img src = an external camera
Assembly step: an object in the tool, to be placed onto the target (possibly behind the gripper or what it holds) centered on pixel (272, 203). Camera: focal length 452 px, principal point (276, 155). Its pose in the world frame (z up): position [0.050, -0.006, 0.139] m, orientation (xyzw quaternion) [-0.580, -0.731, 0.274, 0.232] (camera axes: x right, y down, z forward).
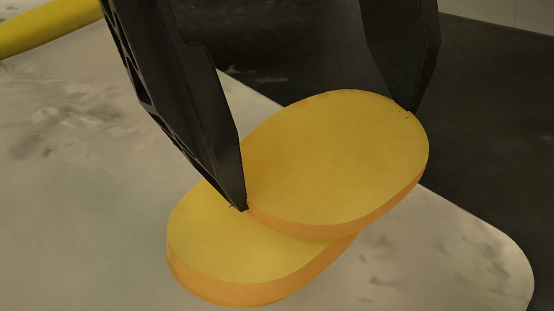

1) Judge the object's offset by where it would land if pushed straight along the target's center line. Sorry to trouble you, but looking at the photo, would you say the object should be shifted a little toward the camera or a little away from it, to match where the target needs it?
toward
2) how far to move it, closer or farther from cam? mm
closer, 17 mm
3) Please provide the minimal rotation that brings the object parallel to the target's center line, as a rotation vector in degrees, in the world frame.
[1, 0, 0]
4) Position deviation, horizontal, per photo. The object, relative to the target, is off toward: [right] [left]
Right
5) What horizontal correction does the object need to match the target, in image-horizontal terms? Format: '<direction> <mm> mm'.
left 19 mm
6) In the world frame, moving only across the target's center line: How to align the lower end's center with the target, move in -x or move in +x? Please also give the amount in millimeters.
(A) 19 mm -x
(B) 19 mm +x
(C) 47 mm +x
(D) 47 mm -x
B
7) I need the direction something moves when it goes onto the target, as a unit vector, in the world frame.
[0.00, 0.00, -1.00]
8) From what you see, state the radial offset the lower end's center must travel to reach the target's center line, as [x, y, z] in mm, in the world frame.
[18.7, -17.1, 0.0]
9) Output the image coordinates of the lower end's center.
(332, 161)
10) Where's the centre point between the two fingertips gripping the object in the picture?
(332, 158)
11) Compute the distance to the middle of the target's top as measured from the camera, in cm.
15.1 cm
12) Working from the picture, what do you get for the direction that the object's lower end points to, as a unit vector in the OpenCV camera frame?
[-0.04, 0.67, 0.74]
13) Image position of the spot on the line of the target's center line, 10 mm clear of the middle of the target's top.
(272, 185)
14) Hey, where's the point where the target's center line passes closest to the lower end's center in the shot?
(272, 194)
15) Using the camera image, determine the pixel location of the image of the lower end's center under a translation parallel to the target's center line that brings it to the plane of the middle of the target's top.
(331, 171)
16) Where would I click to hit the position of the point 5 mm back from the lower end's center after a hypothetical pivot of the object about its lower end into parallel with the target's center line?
(334, 151)
